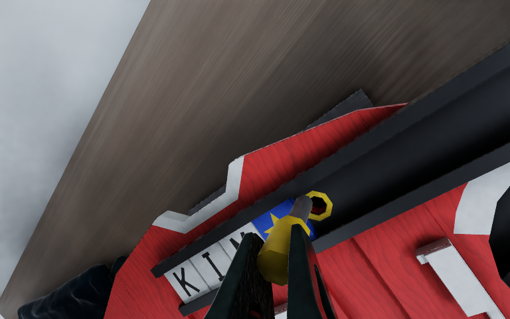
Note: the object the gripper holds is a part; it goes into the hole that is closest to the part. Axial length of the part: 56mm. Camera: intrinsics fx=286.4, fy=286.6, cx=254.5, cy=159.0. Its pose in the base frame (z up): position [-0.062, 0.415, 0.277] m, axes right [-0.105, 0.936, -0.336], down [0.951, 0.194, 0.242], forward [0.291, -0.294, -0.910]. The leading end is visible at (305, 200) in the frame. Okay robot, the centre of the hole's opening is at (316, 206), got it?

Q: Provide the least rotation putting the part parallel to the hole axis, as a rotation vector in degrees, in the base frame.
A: [-1, -6, 0]
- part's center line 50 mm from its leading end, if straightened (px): (283, 247)

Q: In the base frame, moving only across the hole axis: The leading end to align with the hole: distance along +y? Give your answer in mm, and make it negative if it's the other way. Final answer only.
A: 5.7

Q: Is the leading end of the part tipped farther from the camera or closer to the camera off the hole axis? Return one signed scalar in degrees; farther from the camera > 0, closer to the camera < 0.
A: -6.3

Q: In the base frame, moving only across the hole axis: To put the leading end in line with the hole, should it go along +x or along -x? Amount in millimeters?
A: +x, 6.5 mm
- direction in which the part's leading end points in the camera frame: [0.36, -0.34, 0.87]

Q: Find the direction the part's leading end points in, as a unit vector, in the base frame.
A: [-0.11, 0.01, -0.99]

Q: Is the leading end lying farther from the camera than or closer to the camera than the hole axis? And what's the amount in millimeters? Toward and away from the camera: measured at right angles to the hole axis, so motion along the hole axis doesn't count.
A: closer, 5.3 mm

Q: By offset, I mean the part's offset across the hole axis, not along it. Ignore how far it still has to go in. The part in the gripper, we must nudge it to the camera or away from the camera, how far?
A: Away from the camera, 5.3 mm.
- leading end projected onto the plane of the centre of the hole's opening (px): (308, 193)
